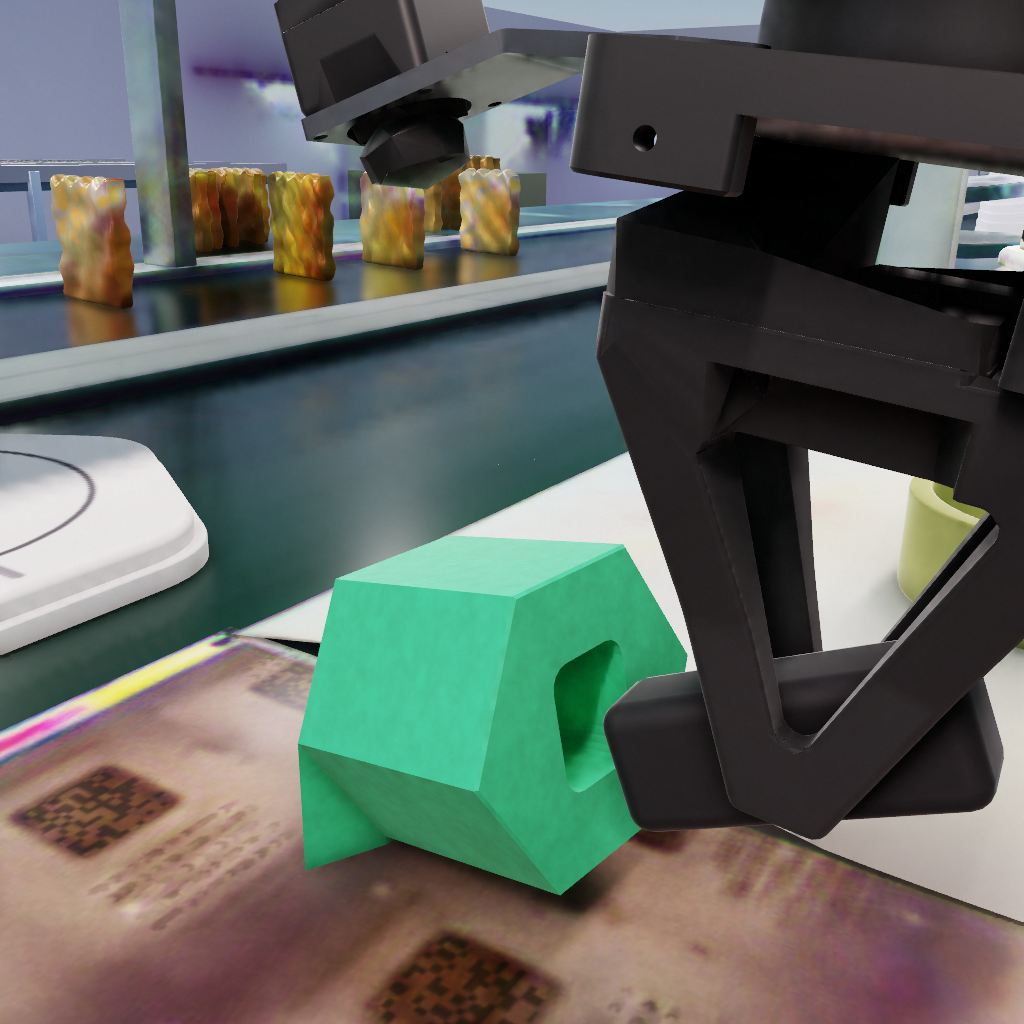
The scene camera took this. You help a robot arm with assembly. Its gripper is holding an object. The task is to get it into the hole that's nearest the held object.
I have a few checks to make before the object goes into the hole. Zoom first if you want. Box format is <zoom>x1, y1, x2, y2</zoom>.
<zoom>424, 424, 1024, 1024</zoom>
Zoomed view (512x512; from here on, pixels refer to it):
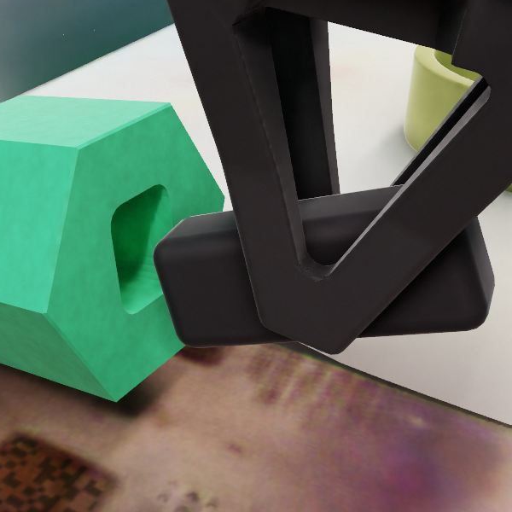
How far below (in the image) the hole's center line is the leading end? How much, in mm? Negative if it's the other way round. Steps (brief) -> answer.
Leading end at (176, 282), hole at (146, 248)
Gap along the axis ≈ 7.3 mm
Pushed straight in, it lands at (147, 276)
Its miss has a component of 27.0 px toward the bottom of the picture
Scale that way ≈ 4.96 px/mm
Offset = 27.0 / 4.96 = 5.4 mm
Final answer: 5.4
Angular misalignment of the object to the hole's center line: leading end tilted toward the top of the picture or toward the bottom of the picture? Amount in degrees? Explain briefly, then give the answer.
Leading end at (176, 282)
50 mm back along its center line: (433, 254)
If it were straight, that would be at (426, 335)
The difference has a component of 81.5 px toward the top of the picture
At about 6.07 px/mm, that's 81.5 / 6.07 = 13.4 mm
Its rear end leans asin(13.4 / 50) = 16° that way, so its leading end points toward the bottom of the picture
Final answer: down, 16 degrees
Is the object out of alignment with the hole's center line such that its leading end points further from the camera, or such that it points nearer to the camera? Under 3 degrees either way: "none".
nearer
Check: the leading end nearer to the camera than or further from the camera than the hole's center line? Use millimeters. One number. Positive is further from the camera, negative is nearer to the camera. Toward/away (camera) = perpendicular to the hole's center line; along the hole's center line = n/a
2.2
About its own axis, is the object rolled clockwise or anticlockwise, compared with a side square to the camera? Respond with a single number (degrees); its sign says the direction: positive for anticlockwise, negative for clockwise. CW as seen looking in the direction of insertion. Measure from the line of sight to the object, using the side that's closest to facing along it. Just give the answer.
21
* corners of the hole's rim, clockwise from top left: (107, 212), (166, 178), (180, 280), (124, 321)
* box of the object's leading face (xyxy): [143, 218, 206, 350]
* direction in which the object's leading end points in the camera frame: [-0.82, 0.21, 0.53]
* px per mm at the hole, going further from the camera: 2.9
